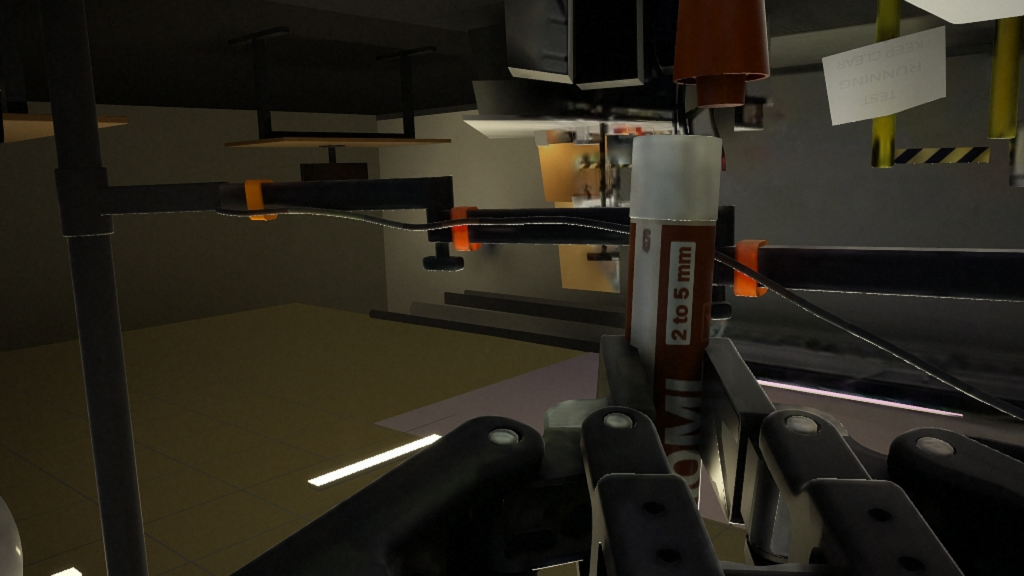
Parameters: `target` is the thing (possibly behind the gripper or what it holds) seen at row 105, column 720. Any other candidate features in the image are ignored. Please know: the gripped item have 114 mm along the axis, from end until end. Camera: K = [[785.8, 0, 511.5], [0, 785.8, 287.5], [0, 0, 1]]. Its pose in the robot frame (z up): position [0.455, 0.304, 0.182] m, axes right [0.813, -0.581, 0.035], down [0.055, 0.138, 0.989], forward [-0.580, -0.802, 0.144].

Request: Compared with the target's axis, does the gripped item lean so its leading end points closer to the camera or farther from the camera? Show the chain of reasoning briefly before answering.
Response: Leading end at [677, 137]
50 mm back along its center line: [664, 377]
If it were straight, that would be at [678, 376]
The difference has a component of 2.3 px closer to the camera
At about 1.22 px/mm, that's 2.3 / 1.22 = 1.9 mm
Its back end leans asin(1.9 / 50) = 2° that way, so its leading end points farther from the camera
=> Farther

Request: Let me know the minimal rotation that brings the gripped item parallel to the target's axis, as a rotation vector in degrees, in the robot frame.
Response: [3, 2, 0]

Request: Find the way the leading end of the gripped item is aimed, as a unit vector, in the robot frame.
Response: [0.04, -0.06, -1.00]

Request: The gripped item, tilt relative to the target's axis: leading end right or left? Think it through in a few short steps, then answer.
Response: Leading end at [677, 137]
50 mm back along its center line: [664, 377]
If it were straight, that would be at [678, 376]
The difference has a component of 13.8 px left
At about 4.8 px/mm, that's 13.8 / 4.8 = 2.9 mm
Its back end leans asin(2.9 / 50) = 3° that way, so its leading end points right
=> Right

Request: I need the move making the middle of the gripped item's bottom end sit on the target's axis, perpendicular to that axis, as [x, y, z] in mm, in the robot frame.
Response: [7.9, -3.0, 0.0]

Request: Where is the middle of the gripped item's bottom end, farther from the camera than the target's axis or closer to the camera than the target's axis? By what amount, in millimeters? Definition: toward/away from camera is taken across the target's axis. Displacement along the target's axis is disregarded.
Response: Can't tell exactly from this view: somewhere between 9.0 mm closer and 2.0 mm farther. A closer look or another angle would help.
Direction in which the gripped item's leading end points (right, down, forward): [0.03, -0.99, -0.12]
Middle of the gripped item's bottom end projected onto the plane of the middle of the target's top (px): [677, 108]
